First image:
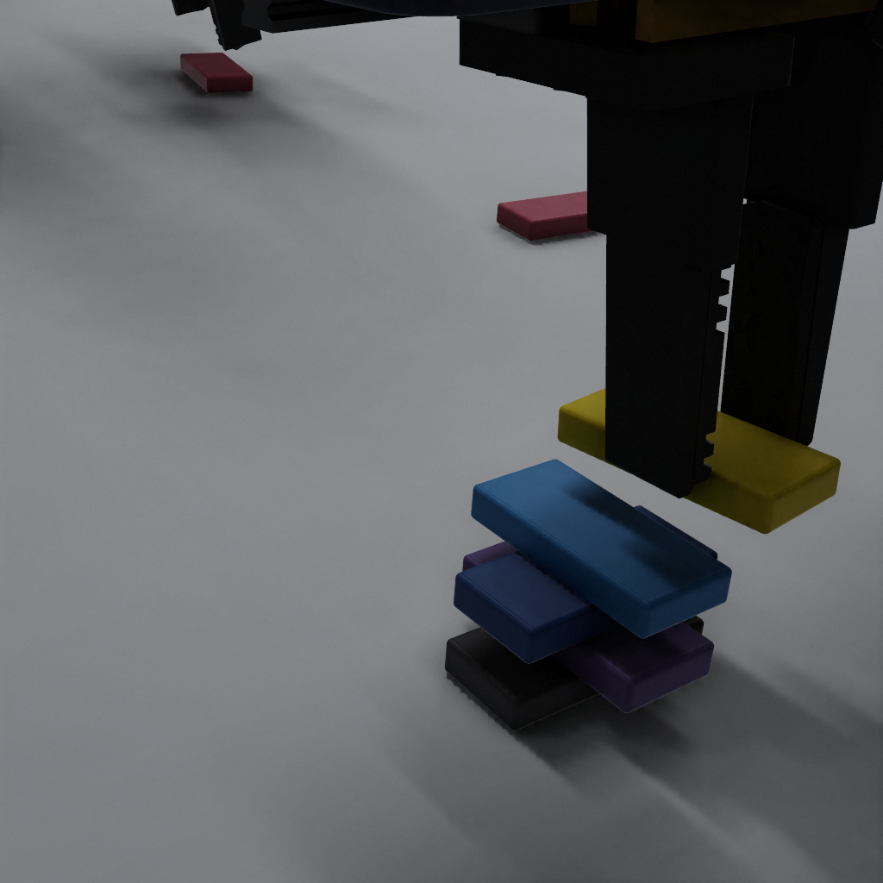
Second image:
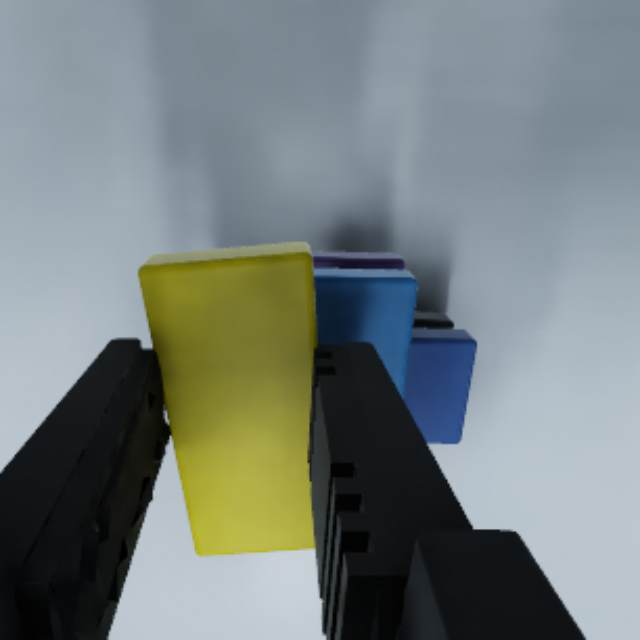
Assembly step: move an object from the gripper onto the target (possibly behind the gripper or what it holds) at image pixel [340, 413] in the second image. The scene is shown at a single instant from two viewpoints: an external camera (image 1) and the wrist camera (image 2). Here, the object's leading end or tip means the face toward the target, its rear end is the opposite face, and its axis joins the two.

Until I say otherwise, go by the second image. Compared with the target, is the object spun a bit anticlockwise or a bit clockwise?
anticlockwise

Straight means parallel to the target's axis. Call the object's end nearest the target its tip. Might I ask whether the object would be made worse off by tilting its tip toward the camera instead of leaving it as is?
Yes

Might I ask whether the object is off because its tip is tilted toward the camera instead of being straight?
Yes

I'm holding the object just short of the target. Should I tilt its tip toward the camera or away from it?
Away from the camera.

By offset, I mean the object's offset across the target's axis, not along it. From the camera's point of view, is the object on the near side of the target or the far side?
The near side.

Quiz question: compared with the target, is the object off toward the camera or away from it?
Toward it

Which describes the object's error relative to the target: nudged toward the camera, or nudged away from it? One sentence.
It's nudged toward the camera.

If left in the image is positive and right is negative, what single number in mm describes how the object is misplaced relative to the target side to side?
+13.6 mm

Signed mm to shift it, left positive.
-13.6 mm
